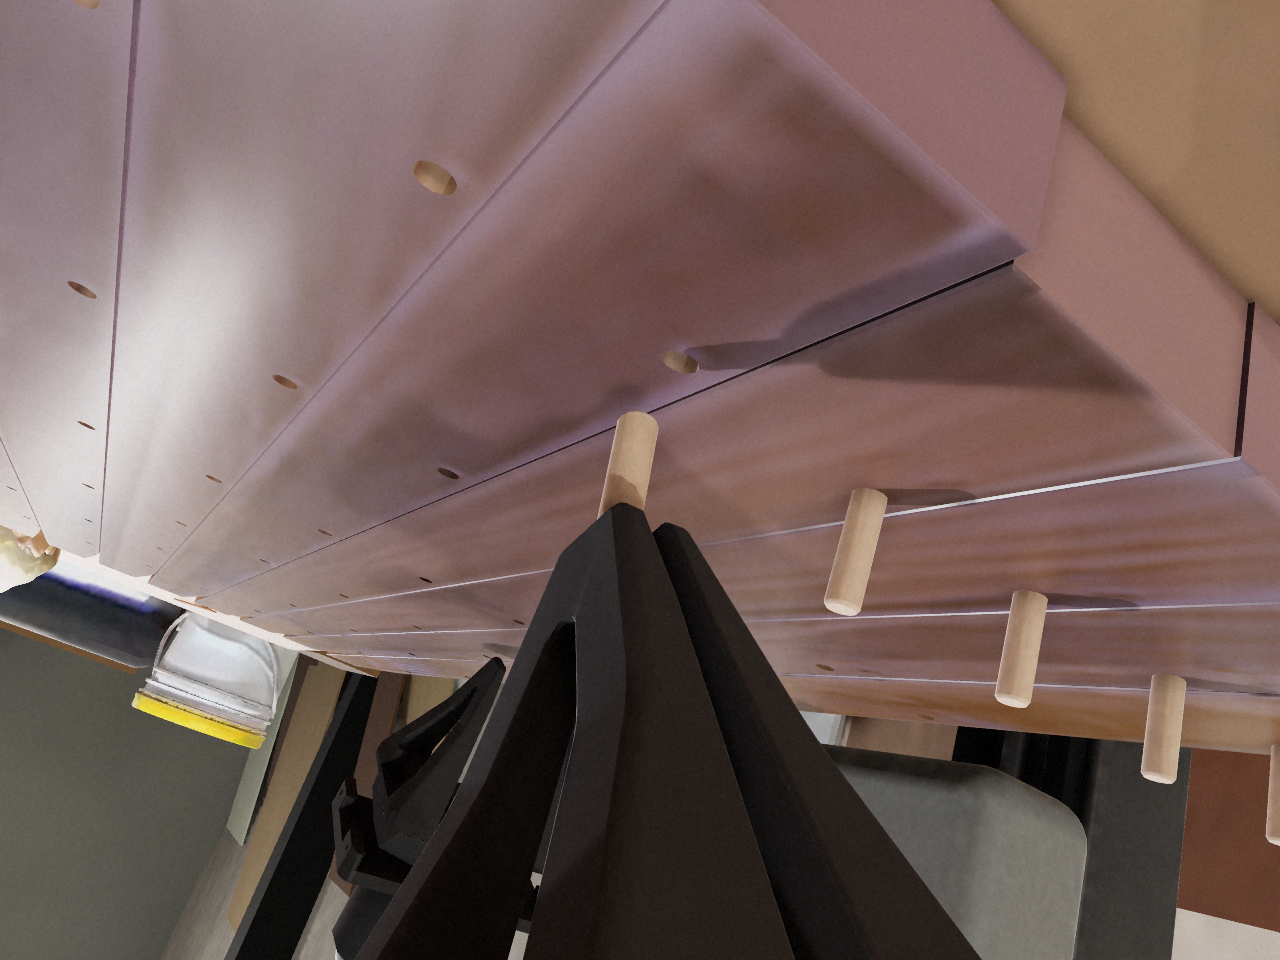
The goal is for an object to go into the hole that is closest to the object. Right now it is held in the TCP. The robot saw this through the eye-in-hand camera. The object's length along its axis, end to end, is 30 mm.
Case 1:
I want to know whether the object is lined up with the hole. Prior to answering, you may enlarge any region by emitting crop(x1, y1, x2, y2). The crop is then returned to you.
crop(520, 310, 740, 530)
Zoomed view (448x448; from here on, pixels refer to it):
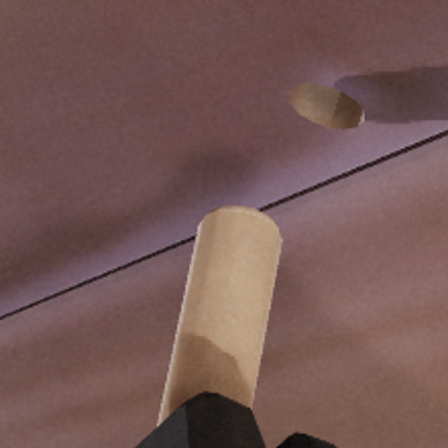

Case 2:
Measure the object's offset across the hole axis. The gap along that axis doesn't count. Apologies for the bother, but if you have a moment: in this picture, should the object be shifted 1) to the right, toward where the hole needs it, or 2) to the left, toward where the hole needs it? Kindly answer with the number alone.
1

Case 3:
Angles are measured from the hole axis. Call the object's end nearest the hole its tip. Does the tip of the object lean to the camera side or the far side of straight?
It leans to the far side, by 5°.

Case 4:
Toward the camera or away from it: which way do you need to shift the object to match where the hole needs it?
Toward

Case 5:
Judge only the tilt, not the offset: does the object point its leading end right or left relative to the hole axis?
left

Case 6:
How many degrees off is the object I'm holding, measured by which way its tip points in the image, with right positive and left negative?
-8°

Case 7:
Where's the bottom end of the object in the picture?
(242, 223)

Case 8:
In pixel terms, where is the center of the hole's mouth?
(326, 106)

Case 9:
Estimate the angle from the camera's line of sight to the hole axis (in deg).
61°

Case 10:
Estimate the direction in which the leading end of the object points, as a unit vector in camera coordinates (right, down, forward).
[0.17, -0.89, 0.43]

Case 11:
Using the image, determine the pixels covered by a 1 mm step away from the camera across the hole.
7.2

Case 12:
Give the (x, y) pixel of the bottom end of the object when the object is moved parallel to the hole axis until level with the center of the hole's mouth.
(284, 109)

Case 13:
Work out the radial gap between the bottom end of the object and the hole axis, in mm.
3.6 mm
